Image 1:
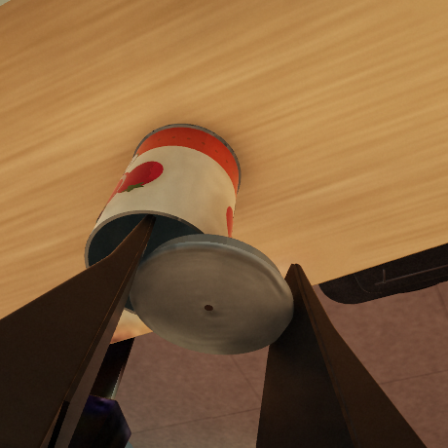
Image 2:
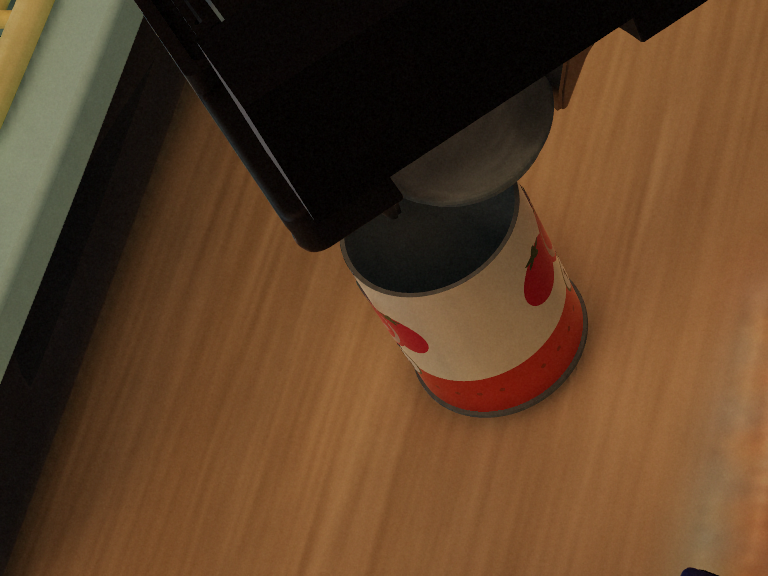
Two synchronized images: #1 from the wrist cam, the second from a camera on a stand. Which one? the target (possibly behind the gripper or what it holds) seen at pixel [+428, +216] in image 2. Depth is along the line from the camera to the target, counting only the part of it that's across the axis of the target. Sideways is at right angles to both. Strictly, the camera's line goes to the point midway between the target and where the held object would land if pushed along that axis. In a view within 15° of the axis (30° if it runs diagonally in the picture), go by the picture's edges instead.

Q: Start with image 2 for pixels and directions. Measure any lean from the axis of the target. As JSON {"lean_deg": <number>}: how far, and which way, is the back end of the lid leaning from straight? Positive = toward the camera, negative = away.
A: {"lean_deg": 6}
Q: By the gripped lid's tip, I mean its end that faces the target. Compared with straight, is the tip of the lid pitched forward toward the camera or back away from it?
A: The tip is pitched back away from the camera.
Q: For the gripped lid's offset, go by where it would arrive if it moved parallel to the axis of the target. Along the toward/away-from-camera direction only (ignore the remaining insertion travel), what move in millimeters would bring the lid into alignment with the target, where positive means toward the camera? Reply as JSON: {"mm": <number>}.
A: {"mm": 11}
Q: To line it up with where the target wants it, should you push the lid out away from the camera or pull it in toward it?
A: Pull in
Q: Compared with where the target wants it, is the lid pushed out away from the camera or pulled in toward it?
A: Pushed out
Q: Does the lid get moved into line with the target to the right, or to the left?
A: left
